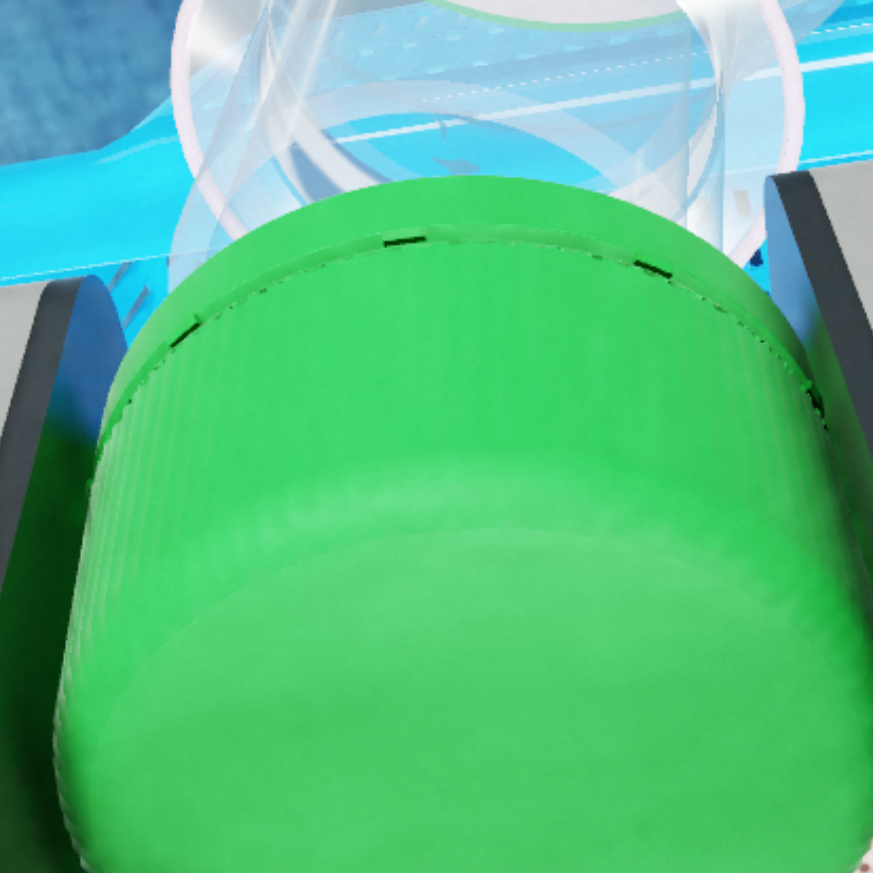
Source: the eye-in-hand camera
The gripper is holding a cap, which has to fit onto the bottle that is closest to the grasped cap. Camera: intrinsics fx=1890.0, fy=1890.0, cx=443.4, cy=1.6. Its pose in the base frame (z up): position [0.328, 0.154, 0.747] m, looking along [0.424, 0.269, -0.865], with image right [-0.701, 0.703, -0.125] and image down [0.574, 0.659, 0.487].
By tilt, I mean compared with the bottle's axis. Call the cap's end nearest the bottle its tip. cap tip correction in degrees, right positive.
8
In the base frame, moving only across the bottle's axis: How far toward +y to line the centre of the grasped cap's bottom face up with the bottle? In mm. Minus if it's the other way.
-3
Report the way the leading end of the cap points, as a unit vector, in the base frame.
[0.11, -0.10, -0.99]
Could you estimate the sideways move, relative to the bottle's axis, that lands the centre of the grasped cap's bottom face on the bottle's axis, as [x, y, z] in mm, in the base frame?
[-0.9, -3.4, 0.0]
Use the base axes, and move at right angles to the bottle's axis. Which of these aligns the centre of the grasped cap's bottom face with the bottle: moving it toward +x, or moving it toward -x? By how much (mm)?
1 mm -x
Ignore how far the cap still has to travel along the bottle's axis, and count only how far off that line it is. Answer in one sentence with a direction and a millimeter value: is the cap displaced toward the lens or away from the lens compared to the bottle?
It is displaced 3 mm away from the lens.
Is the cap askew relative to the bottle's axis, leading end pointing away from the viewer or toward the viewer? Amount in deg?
2° away
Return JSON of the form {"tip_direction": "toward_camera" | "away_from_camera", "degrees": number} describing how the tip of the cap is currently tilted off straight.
{"tip_direction": "away_from_camera", "degrees": 2}
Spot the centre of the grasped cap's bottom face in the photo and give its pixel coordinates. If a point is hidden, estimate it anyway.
(464, 472)
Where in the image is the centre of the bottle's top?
(440, 316)
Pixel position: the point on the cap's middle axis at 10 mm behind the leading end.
(472, 659)
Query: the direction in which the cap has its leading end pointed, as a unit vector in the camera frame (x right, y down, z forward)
[-0.02, -0.49, 0.87]
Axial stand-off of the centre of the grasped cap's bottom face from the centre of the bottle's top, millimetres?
6 mm
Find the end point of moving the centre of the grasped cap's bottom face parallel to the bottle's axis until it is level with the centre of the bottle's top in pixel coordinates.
(480, 372)
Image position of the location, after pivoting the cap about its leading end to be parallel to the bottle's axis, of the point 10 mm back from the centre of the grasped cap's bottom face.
(433, 658)
